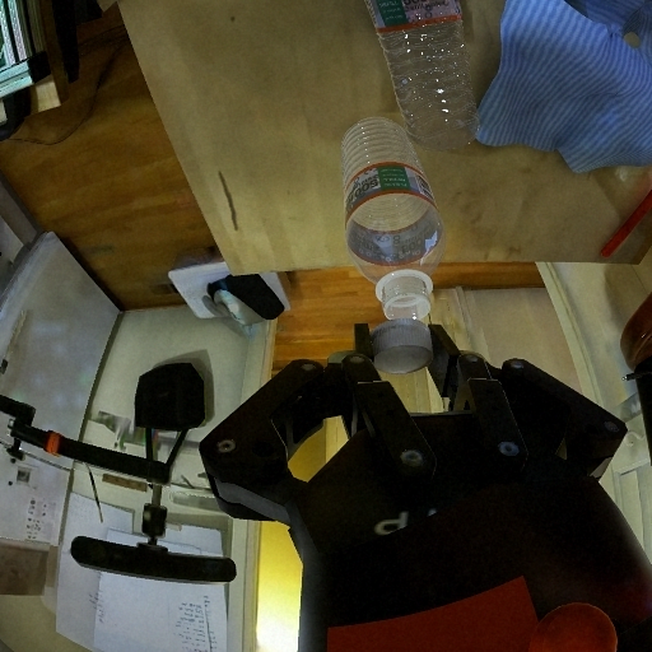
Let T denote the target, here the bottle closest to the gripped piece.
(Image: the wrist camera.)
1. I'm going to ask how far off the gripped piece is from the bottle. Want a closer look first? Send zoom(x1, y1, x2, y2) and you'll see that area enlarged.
zoom(320, 250, 460, 390)
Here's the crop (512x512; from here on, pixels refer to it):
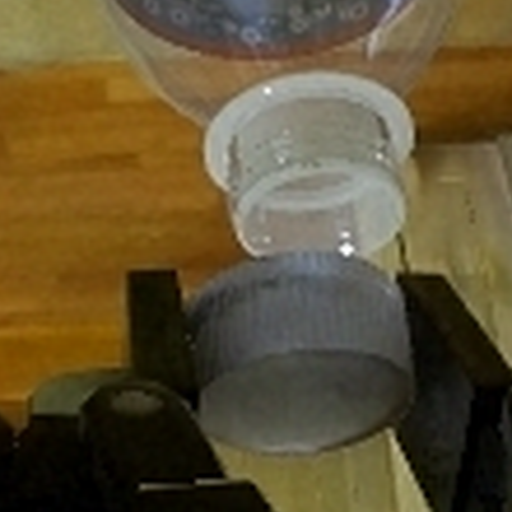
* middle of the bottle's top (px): [321, 221]
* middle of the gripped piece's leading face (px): [292, 313]
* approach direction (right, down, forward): [0.02, -0.83, 0.55]
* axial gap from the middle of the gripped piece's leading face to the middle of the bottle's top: 16.1 mm
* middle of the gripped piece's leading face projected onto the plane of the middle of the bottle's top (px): [281, 217]
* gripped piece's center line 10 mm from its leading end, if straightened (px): [299, 378]

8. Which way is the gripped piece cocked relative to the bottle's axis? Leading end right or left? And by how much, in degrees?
1° left

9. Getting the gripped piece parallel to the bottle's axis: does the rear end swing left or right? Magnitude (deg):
1° left

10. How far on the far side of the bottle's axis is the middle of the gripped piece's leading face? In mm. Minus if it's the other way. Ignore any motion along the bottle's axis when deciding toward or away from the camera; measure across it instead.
-2.3
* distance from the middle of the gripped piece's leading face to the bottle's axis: 6.0 mm
